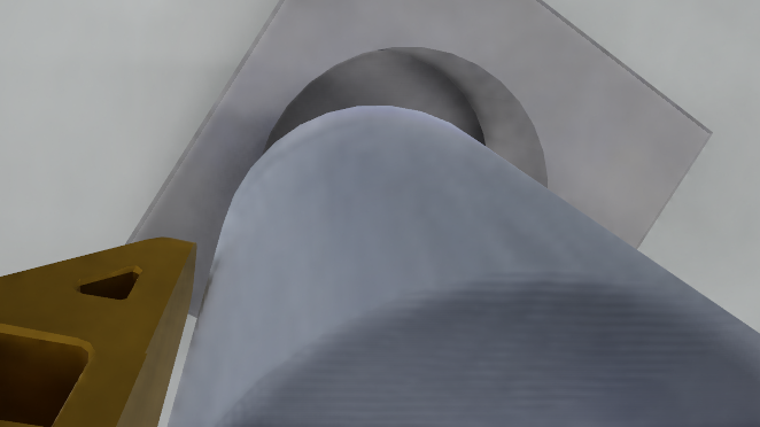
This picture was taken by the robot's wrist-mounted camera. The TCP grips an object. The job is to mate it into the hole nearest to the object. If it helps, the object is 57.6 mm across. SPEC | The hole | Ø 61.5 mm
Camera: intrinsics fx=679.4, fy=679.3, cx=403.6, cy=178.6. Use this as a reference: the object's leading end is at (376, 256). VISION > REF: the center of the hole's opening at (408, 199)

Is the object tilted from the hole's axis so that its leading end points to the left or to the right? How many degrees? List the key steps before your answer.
Leading end at (376, 256)
50 mm back along its center line: (412, 352)
If it were straight, that would be at (450, 368)
The difference has a component of 37.7 px to the left
At about 8.06 px/mm, that's 37.7 / 8.06 = 4.7 mm
Its back end leans asin(4.7 / 50) = 5° that way, so its leading end points to the right
Answer: right, 5°
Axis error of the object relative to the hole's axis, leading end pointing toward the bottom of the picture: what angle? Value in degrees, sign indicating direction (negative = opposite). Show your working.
Leading end at (376, 256)
50 mm back along its center line: (412, 352)
If it were straight, that would be at (450, 368)
The difference has a component of 19.1 px toward the top of the picture
At about 7.81 px/mm, that's 19.1 / 7.81 = 2.4 mm
Its back end leans asin(2.4 / 50) = 3° that way, so its leading end points toward the bottom of the picture
Answer: 3
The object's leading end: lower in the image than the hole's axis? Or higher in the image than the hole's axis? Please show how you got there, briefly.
Leading end at (376, 256), hole at (408, 199)
Gap along the axis ≈ 9.0 mm
Pushed straight in, it lands at (368, 244)
Its miss has a component of 43.0 px toward the bottom of the picture
Scale that way ≈ 4.75 px/mm
Offset = 43.0 / 4.75 = 9.1 mm
Answer: lower
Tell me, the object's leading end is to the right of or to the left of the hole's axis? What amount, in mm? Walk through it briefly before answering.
Leading end at (376, 256), hole at (408, 199)
Gap along the axis ≈ 9.0 mm
Pushed straight in, it lands at (368, 244)
Its miss has a component of 39.9 px to the left
Scale that way ≈ 4.79 px/mm
Offset = 39.9 / 4.79 = 8.3 mm
Answer: left, 8.3 mm
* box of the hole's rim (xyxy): [255, 47, 547, 340]
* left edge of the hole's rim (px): (254, 206)
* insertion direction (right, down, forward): [-0.22, -0.16, 0.96]
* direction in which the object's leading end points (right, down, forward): [-0.13, -0.12, 0.99]
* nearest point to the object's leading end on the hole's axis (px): (418, 208)
